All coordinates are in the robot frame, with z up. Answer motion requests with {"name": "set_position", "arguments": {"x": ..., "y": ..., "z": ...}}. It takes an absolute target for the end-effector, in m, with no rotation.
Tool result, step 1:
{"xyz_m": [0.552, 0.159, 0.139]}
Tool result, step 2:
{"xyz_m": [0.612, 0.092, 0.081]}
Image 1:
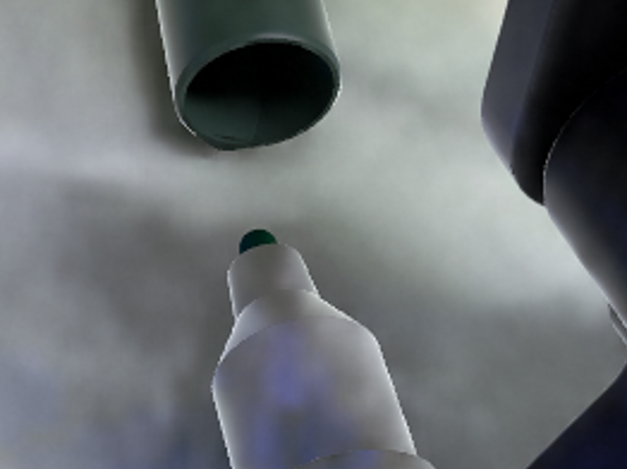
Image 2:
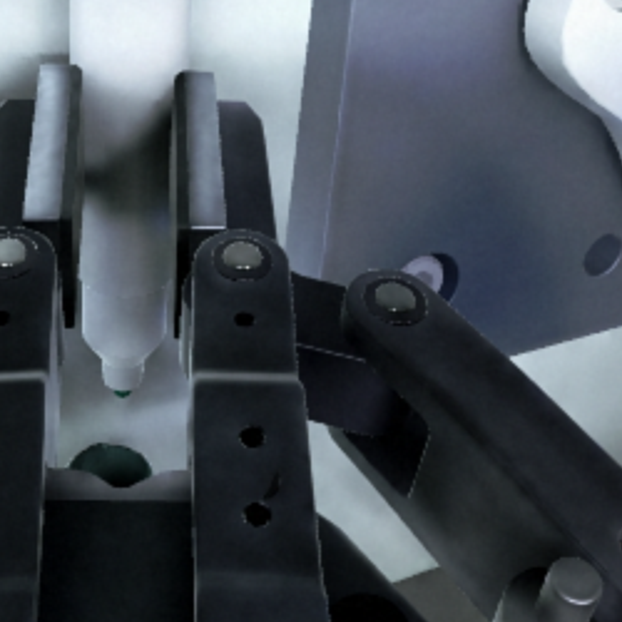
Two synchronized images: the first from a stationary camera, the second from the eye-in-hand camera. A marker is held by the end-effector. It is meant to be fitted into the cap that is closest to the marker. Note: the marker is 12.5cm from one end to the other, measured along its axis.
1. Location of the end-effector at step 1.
[0.552, 0.159, 0.139]

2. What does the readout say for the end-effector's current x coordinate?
0.612 m
